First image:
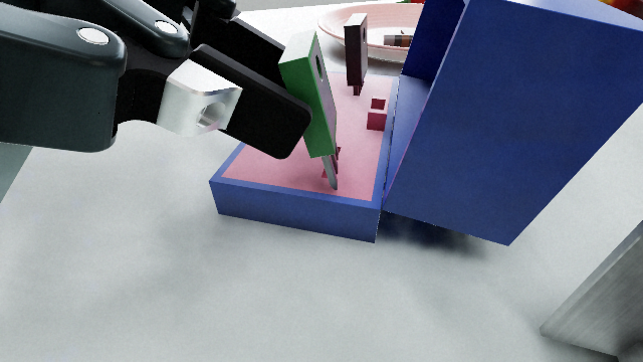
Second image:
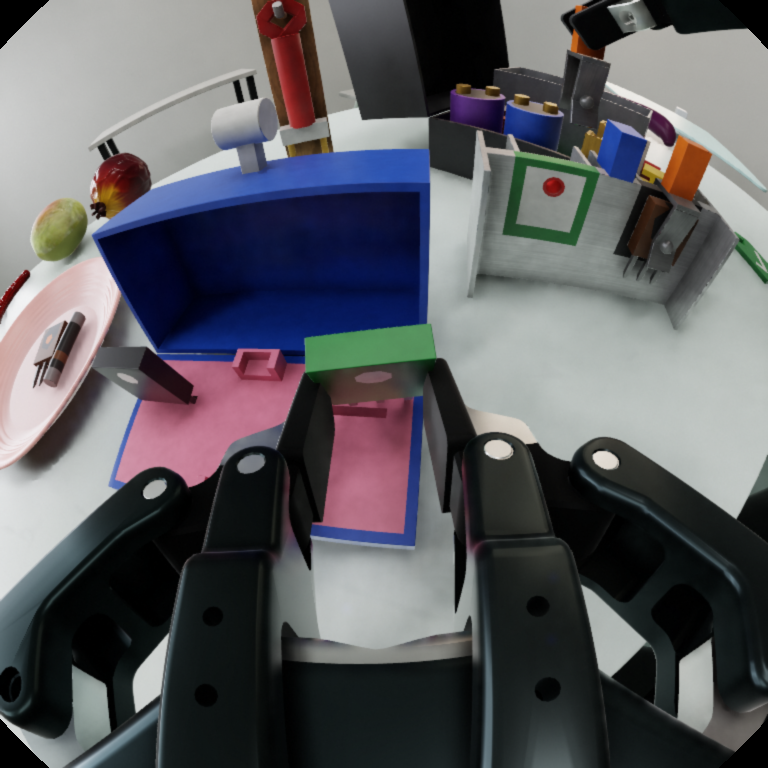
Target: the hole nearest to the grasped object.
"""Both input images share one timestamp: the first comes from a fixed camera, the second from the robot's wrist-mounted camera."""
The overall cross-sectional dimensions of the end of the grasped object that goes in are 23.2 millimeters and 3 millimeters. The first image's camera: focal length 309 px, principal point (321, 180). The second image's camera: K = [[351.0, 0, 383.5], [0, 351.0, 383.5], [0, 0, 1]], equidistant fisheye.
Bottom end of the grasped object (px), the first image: (336, 173)
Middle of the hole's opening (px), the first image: (331, 161)
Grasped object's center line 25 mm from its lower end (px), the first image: (321, 122)
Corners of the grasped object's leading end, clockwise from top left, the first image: (335, 159), (339, 158), (338, 190), (333, 191)
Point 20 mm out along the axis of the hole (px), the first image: (332, 122)
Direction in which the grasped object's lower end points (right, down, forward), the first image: [0.25, 0.75, 0.61]
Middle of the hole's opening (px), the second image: (354, 411)
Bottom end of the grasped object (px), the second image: (381, 401)
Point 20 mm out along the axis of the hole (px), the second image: (345, 384)
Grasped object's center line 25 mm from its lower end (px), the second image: (376, 382)
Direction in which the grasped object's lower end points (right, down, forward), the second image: [0.04, 0.28, 0.96]
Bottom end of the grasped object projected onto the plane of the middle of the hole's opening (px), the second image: (381, 402)
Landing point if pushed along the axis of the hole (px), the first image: (336, 176)
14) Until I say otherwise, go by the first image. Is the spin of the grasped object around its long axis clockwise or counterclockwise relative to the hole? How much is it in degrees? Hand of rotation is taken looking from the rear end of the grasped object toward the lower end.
10° counterclockwise
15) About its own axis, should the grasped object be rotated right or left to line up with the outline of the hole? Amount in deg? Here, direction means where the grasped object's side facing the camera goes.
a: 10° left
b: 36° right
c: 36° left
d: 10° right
a
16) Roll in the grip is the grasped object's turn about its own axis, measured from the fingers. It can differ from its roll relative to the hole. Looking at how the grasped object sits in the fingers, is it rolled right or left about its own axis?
Right
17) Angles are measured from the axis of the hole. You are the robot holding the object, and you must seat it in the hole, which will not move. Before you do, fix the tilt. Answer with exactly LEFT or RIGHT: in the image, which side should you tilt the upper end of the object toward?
RIGHT
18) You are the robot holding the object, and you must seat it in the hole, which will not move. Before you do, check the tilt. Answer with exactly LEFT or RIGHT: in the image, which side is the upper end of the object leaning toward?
LEFT
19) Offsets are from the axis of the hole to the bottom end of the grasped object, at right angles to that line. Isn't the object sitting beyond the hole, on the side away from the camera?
No
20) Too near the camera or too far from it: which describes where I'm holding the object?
Too near the camera.
